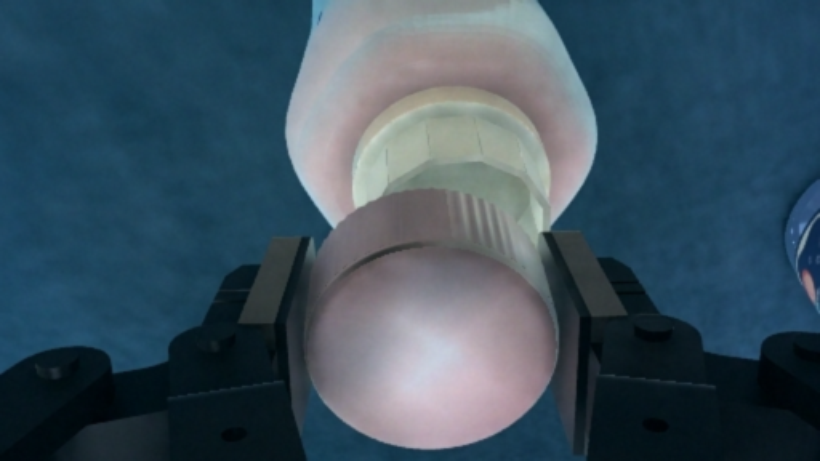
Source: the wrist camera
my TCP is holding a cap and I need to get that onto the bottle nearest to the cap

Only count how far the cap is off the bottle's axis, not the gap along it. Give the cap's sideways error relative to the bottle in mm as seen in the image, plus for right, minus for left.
-7 mm
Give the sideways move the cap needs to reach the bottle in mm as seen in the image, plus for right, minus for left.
+7 mm
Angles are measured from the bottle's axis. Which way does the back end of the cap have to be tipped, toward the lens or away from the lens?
Away from the lens
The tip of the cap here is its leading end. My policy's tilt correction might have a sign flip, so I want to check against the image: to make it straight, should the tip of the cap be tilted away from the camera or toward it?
The tip should be tilted toward the camera.
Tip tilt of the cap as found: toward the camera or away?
As found, the tip is tilted 6° away from the camera.
